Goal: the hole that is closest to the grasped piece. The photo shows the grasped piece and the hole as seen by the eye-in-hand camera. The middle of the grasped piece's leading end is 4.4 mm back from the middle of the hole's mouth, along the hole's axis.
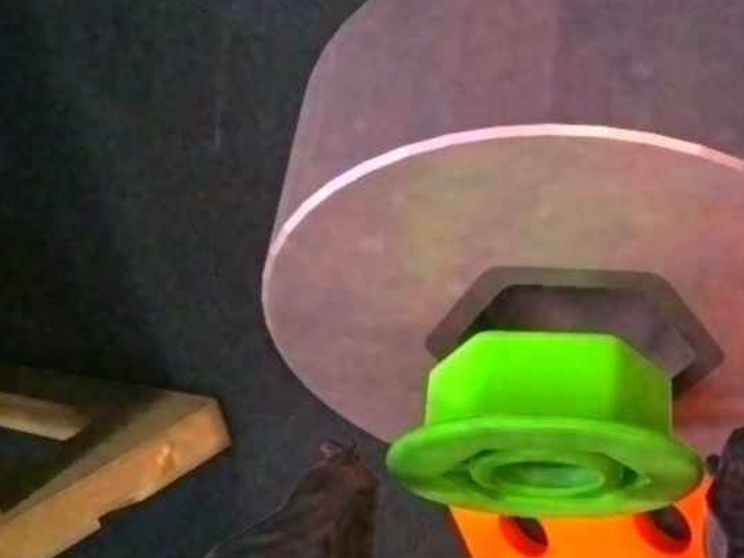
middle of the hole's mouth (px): (574, 352)
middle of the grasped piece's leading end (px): (550, 374)
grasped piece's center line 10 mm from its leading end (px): (547, 458)
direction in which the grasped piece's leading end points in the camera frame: [0.02, -0.95, 0.32]
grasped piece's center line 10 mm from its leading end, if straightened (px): (545, 452)
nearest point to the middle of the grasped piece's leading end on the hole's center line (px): (572, 384)
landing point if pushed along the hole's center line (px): (552, 342)

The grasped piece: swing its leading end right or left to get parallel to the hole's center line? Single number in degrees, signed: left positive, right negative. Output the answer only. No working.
-1

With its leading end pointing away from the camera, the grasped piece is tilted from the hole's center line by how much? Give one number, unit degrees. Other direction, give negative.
-11

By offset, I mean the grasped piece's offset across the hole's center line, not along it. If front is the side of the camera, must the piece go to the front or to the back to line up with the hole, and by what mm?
To the back, 1.7 mm.
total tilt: 11°
